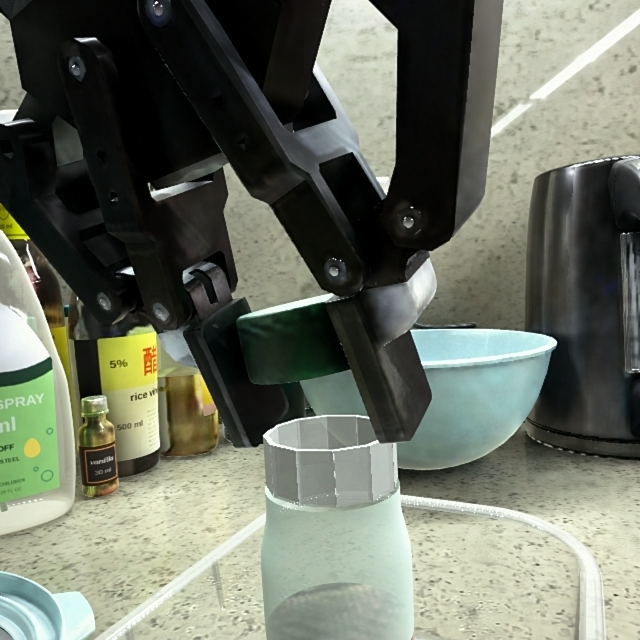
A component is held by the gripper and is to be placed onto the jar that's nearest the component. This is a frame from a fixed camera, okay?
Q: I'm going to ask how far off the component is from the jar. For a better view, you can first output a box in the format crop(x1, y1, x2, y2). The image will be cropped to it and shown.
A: crop(160, 270, 430, 540)
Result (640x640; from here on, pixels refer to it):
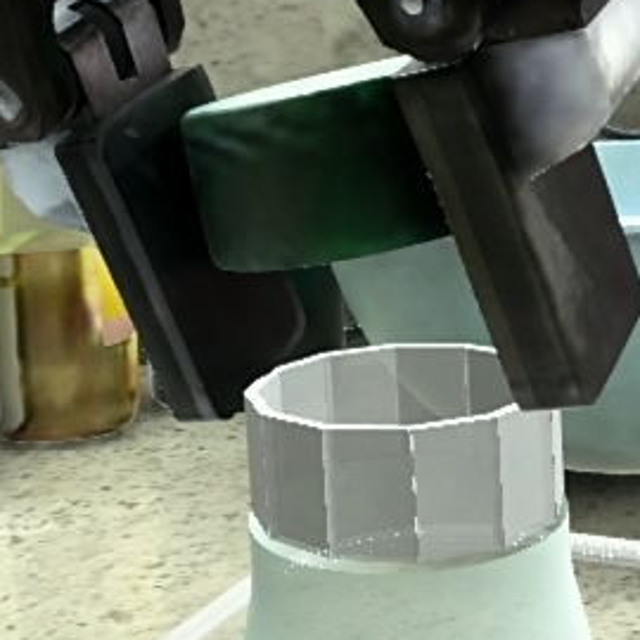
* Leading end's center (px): (389, 220)
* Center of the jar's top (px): (401, 381)
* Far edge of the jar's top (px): (399, 344)
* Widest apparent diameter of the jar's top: 310 px
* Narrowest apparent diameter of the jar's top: 85 px
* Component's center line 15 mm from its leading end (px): (359, 93)
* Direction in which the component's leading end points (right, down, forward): [0.23, 0.97, 0.08]
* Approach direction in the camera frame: [0.06, 1.00, 0.07]
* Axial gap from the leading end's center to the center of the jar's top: 18.8 mm
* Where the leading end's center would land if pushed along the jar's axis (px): (398, 382)
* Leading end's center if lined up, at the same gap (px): (392, 220)
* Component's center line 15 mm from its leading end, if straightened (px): (382, 90)
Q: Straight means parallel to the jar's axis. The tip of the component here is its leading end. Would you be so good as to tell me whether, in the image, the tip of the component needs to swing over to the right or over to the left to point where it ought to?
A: It needs to swing 10° over to the left.
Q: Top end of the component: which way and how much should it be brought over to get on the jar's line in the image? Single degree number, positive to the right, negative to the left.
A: 10°
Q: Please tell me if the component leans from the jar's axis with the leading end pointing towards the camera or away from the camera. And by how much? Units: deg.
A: Away, 1°
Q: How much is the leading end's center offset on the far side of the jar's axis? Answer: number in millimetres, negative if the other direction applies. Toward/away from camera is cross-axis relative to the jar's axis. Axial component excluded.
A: -0.1
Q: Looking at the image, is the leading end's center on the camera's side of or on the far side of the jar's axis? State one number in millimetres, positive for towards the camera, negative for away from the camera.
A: 0.1
